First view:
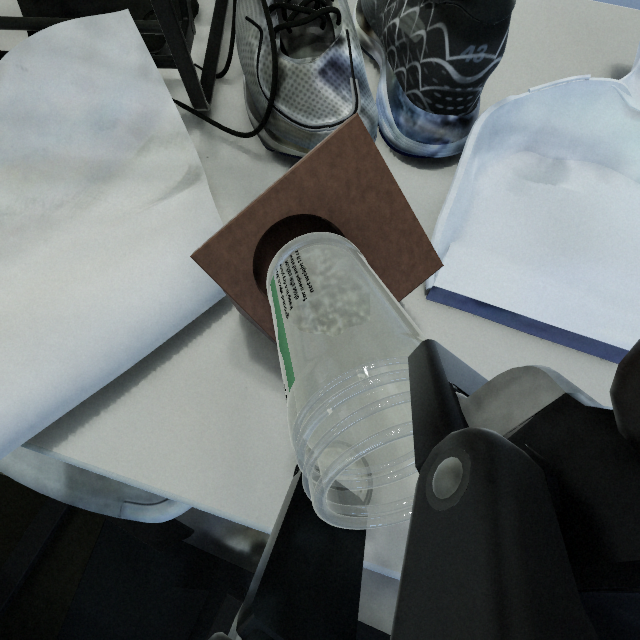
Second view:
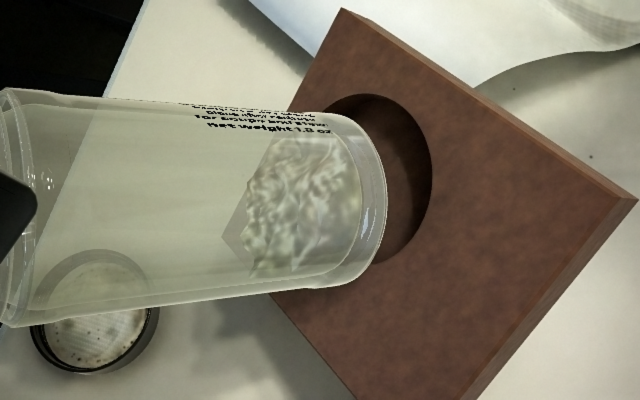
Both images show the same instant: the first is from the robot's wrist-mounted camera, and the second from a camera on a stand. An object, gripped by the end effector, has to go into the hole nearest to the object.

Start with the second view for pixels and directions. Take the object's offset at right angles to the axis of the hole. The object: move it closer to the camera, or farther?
Closer
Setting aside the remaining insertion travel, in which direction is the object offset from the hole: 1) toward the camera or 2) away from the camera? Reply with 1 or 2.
2
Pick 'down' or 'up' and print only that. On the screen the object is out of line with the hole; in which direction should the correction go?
up
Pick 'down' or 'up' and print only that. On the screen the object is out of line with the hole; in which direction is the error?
down
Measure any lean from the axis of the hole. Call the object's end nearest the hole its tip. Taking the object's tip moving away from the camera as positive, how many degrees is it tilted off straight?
-13°
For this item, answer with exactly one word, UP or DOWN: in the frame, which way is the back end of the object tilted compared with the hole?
DOWN
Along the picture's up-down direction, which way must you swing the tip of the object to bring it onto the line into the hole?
Downward
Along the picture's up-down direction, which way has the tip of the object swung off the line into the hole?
Upward
